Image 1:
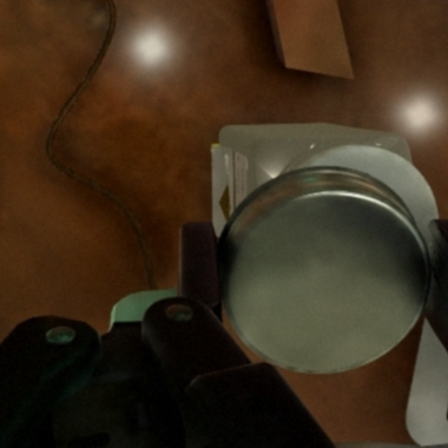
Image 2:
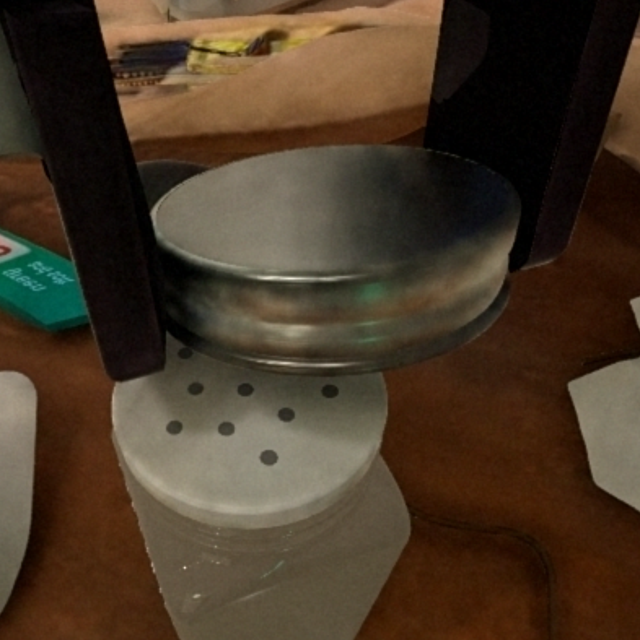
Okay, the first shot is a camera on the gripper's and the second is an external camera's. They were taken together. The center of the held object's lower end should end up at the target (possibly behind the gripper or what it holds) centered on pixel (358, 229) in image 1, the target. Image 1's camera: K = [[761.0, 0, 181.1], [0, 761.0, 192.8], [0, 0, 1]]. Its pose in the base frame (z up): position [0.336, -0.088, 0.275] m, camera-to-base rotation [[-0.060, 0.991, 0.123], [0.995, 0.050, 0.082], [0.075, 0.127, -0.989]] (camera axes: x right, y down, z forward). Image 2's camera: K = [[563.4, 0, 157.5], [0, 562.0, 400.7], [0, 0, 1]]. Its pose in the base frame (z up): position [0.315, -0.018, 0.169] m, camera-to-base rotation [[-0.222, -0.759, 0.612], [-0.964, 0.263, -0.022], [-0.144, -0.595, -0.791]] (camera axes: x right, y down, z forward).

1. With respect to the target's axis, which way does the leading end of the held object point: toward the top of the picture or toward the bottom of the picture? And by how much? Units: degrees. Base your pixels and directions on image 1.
14° up

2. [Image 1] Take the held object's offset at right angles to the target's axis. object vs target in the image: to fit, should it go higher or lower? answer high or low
high

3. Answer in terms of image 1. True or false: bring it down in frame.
False

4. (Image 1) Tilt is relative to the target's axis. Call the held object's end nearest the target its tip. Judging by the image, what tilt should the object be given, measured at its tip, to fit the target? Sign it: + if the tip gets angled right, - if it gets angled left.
-4°

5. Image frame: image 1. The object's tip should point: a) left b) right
a

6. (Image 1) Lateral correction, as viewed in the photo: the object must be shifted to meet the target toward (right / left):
Right

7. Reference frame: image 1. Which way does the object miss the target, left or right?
left
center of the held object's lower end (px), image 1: (317, 262)
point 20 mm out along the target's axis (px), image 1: (388, 246)
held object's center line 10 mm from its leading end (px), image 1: (325, 284)
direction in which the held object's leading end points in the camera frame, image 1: [-0.01, -0.36, 0.93]
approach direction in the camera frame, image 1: [-0.08, -0.13, 0.99]
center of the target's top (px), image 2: (243, 386)
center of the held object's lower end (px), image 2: (316, 279)
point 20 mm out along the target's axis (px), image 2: (239, 279)
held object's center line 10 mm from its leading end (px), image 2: (318, 205)
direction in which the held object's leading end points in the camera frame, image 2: [0.15, 0.78, 0.61]
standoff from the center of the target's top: 11 mm
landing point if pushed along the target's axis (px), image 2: (310, 337)
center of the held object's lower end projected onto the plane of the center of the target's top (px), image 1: (304, 251)

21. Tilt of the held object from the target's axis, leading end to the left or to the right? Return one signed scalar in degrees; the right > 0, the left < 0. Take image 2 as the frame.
3
